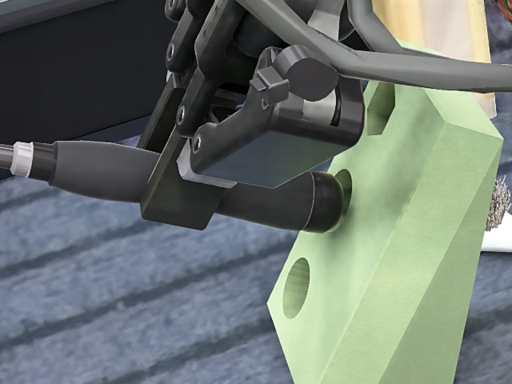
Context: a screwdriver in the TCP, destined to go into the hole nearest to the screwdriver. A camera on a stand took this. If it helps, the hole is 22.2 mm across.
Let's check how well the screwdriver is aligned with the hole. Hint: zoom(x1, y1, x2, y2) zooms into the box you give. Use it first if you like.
zoom(200, 100, 420, 320)
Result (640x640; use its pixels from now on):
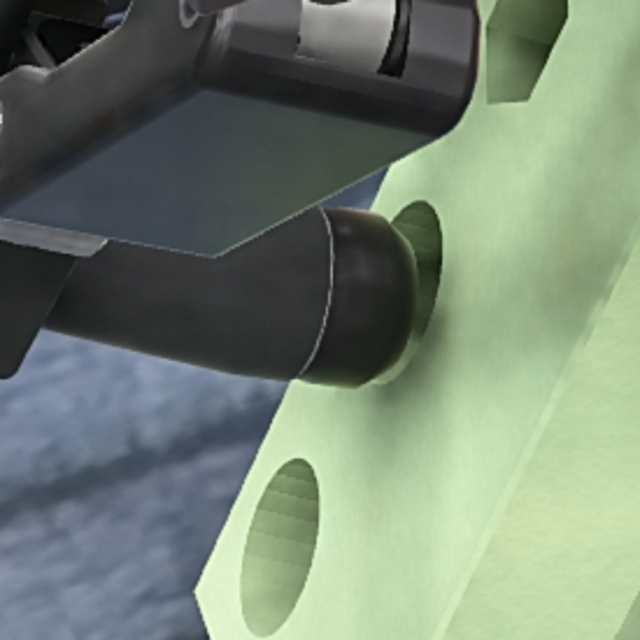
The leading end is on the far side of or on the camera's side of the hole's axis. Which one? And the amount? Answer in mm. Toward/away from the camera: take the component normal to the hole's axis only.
camera's side, 6 mm
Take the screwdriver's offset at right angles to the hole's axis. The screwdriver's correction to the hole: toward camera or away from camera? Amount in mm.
Away from camera, 6 mm.
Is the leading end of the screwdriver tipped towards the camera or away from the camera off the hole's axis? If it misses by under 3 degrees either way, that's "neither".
neither
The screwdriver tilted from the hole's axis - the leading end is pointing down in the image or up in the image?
up
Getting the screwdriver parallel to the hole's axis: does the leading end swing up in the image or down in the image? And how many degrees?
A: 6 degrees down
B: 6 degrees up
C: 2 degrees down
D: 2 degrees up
A
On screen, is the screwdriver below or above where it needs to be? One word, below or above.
below
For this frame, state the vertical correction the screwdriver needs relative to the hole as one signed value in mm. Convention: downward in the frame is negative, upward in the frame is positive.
+1 mm
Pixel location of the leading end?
(402, 306)
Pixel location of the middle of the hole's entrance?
(398, 292)
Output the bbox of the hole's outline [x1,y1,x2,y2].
[356, 200, 442, 384]
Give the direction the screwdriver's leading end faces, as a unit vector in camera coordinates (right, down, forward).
[0.94, 0.14, 0.32]
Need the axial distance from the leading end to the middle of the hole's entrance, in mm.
2 mm
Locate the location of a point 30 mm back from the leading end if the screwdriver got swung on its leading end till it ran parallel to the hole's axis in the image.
(167, 244)
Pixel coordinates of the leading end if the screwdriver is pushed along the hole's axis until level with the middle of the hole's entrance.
(415, 310)
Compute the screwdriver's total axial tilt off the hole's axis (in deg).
6 degrees
